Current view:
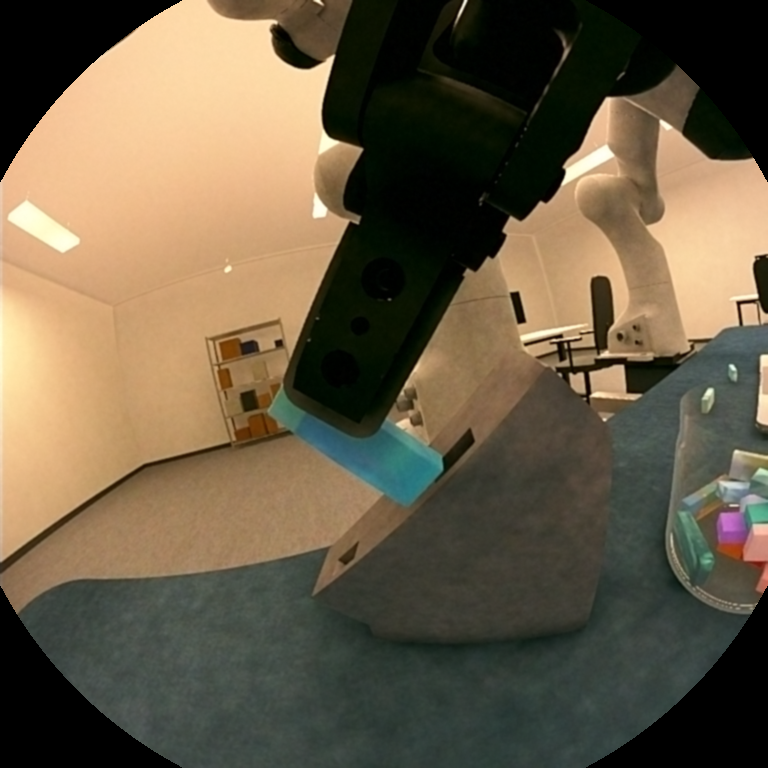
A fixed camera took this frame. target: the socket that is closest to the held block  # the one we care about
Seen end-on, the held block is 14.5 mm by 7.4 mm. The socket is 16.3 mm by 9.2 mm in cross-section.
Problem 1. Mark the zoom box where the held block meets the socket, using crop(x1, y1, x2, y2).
crop(260, 400, 470, 610)
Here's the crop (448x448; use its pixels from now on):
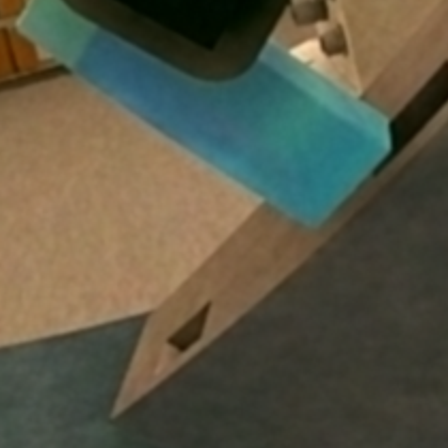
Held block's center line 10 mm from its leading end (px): [283, 131]
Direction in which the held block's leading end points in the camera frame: [0.82, 0.57, 0.05]

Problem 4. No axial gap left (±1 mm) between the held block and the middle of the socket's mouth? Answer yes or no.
No

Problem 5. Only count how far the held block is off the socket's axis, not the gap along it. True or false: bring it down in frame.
False

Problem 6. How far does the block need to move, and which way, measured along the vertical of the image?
9.9 mm toward the top

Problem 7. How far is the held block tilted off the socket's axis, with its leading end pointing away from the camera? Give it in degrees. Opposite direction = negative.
-0.5

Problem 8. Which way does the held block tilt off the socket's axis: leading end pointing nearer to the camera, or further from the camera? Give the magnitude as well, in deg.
0.5° nearer

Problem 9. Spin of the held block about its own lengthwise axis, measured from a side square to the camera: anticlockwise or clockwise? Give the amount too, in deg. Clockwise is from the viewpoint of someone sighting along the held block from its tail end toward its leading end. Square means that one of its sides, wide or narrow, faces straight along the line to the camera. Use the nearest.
27.8° clockwise
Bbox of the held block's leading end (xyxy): [314, 117, 393, 231]
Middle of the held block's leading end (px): [352, 175]
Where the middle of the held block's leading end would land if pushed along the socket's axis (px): [379, 192]
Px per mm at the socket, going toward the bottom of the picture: 7.8

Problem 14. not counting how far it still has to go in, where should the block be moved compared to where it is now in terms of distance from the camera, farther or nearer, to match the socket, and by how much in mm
farther, 4.6 mm

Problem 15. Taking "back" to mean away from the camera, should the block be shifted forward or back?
back
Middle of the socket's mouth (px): [412, 118]
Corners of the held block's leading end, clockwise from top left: [389, 117], [393, 150], [314, 231], [317, 195]
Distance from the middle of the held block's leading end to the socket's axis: 10.9 mm
